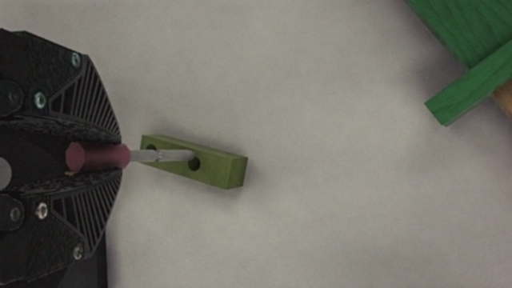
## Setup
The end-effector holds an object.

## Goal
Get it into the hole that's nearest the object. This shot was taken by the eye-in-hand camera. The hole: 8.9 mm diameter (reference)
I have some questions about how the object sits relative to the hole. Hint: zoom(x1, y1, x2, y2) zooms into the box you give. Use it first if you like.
zoom(140, 110, 240, 210)
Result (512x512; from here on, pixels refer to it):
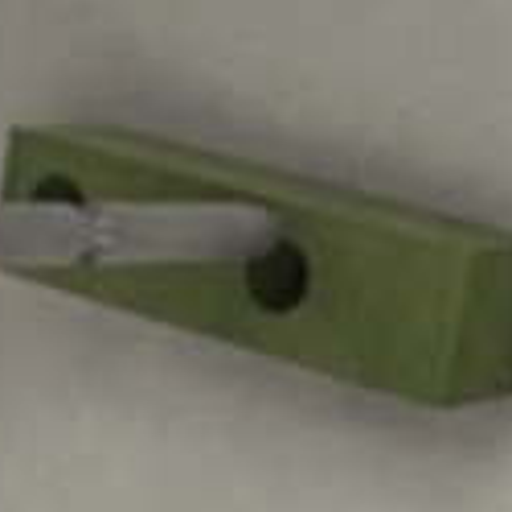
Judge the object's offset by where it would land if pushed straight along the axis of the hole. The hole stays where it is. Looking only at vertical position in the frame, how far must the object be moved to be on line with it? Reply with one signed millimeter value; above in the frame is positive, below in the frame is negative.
-5.0 mm
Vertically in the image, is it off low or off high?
High
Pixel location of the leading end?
(274, 231)
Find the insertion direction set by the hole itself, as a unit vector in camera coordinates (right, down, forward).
[0.45, -0.02, 0.89]
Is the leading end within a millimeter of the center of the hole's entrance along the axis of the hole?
Yes
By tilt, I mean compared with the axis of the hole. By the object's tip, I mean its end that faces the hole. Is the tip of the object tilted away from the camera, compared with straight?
No
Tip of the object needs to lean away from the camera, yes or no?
Yes
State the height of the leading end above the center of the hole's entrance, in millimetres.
0.5
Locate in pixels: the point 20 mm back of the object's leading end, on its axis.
(157, 232)
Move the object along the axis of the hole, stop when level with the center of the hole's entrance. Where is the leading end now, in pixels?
(276, 231)
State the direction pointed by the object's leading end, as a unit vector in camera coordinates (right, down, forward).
[0.49, 0.01, 0.87]
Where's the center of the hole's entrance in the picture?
(276, 275)
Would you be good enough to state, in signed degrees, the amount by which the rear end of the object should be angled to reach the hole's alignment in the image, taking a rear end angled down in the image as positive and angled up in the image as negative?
+2°
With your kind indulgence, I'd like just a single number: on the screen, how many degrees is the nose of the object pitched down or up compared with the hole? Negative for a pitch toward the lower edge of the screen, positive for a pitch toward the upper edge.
-2°
